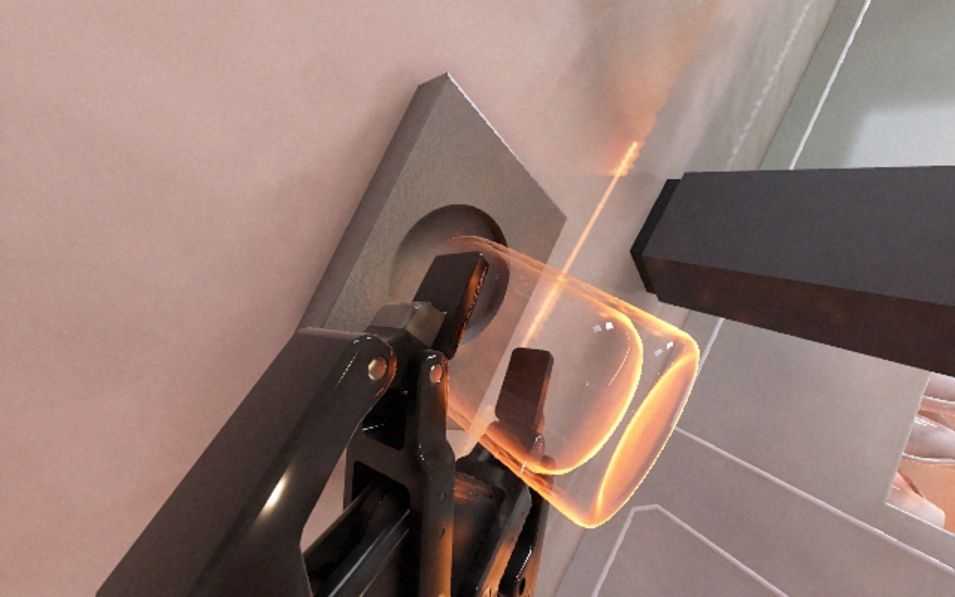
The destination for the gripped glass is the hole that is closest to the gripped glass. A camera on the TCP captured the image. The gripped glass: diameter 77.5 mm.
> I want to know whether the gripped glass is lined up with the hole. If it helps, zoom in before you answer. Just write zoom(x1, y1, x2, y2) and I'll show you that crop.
zoom(240, 0, 740, 500)
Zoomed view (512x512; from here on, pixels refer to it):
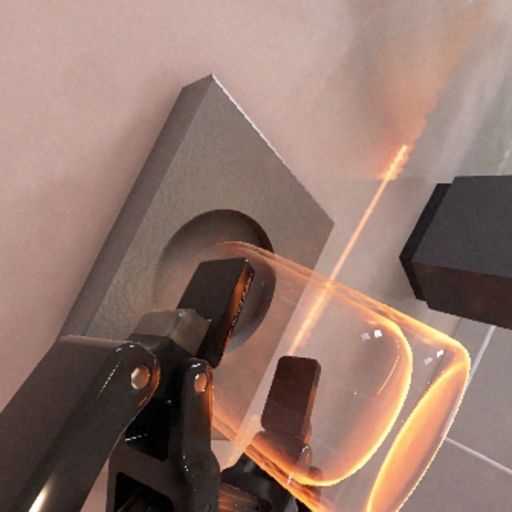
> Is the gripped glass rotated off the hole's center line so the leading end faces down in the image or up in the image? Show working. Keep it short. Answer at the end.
Leading end at [224, 320]
50 mm back along its center line: [300, 370]
If it were straight, that would be at [304, 361]
The difference has a component of 10.0 px down in the image
At about 2.68 px/mm, that's 10.0 / 2.68 = 3.7 mm
Its tail end leans asin(3.7 / 50) = 4° that way, so its leading end points up in the image
Answer: up
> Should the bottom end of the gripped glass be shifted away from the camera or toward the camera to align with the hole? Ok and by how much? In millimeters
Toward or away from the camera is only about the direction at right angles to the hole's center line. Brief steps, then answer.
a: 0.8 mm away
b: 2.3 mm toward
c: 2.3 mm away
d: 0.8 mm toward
Leading end at [224, 320], hole at [223, 288]
Gap along the axis ≈ 13.6 mm
Pushed straight in, it lands at [208, 312]
Its miss has a component of 3.5 px toward the camera
Scale that way ≈ 1.49 px/mm
Offset = 3.5 / 1.49 = 2.3 mm
Answer: c
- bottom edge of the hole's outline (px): [192, 357]
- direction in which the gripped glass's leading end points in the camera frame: [-0.62, -0.34, 0.71]
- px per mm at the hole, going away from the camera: 1.5
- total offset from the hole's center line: 15.0 mm
